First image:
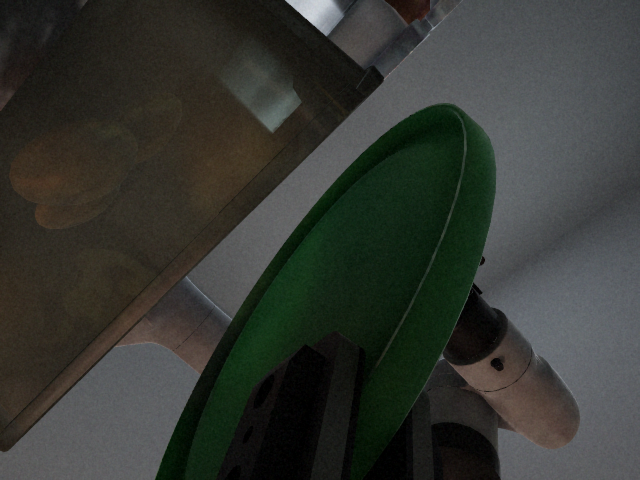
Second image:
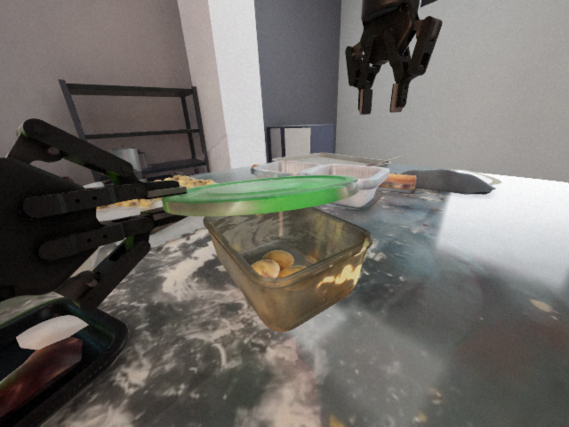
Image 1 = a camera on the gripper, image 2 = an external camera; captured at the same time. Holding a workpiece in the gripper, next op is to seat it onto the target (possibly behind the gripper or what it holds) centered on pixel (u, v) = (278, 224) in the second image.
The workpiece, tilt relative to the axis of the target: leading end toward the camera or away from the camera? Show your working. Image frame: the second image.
If it were straight, the workpiece would be seen about 73° from end-on
It's seen about 83° from end-on
Its rear end leans 83 - 73 = 10° away from the camera, so its leading end points toward the camera
So: Toward
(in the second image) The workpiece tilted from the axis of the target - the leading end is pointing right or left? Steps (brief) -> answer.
Leading end at (264, 193)
10 mm back along its center line: (263, 184)
If it were straight, that would be at (263, 185)
The difference has a component of 0.3 px left
At about 0.93 px/mm, that's 0.3 / 0.93 = 0.3 mm
Its rear end leans asin(0.3 / 10) = 2° that way, so its leading end points right
So: Right
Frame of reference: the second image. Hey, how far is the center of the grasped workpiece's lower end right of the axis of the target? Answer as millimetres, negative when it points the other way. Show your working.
Leading end at (264, 193), target at (278, 224)
Gap along the axis ≈ 35.8 mm
Pushed straight on, it lands at (266, 223)
Its miss has a component of 11.4 px left
Scale that way ≈ 0.87 px/mm
Offset = 11.4 / 0.87 = 13.1 mm
So: -13.1
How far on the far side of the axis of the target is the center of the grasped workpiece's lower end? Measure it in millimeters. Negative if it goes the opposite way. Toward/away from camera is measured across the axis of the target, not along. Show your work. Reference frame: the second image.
The second image: leading end at (264, 193), target at (278, 224)
The first image: leading end at (287, 290), target at (219, 242)
Let g be the gap along the axis, d the offset away from the second image's camera, and s the offset to the right in the second image
s ≈ -13.1 mm
In the second image it looks 33.9 mm out along the axis: 0.91 g + 0.42 d + 0.01 s = 33.9
In the first image it looks -5.4 mm across the axis (down is positive): -0.99 d + 0.13 s = -5.4
Solving: g = 35.7 mm, d = 3.7 mm
So: 3.7
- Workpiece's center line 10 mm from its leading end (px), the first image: (305, 302)
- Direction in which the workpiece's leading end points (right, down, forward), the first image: [-0.79, -0.57, -0.21]
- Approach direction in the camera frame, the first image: [-0.69, -0.70, -0.19]
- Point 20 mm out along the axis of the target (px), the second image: (277, 207)
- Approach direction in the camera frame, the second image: [0.04, 0.93, 0.38]
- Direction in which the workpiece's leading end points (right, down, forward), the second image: [0.08, 0.97, 0.22]
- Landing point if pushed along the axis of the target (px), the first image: (228, 233)
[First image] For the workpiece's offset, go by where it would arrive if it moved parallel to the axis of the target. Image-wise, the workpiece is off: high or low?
High
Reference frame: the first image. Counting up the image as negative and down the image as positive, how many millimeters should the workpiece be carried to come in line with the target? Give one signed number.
+5.6 mm
